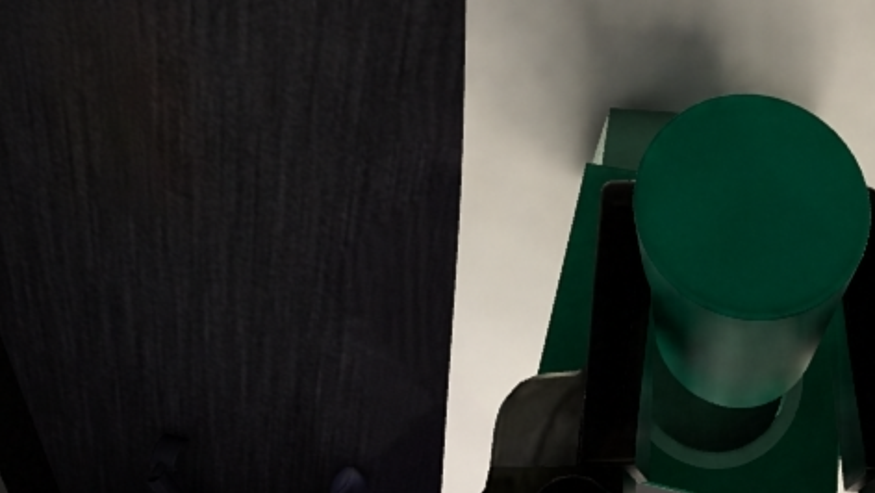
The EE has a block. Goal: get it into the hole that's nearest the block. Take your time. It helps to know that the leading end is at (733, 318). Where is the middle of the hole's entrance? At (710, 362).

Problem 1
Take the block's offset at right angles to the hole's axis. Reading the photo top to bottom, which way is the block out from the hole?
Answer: Toward the top

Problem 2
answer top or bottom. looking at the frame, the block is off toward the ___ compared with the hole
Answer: top

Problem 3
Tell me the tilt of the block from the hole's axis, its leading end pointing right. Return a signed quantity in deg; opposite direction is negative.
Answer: -1

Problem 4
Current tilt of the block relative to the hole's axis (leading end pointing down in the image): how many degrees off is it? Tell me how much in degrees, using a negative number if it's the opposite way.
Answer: 4

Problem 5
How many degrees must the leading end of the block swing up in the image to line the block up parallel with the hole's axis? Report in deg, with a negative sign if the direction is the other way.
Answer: 4

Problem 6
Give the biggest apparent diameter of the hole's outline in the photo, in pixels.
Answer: 171 px

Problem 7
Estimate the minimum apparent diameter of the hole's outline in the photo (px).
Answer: 155 px

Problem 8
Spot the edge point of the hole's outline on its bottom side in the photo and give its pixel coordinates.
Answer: (715, 452)

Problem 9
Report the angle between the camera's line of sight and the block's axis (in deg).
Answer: 14°

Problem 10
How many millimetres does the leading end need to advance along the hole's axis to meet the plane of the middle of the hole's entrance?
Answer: Hard to tell when looking along the axis: roughly 17 to 37 mm. A side view would settle it.

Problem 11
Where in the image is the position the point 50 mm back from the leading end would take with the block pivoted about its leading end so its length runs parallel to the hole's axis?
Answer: (743, 243)

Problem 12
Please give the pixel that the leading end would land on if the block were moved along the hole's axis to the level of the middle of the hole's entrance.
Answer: (729, 345)
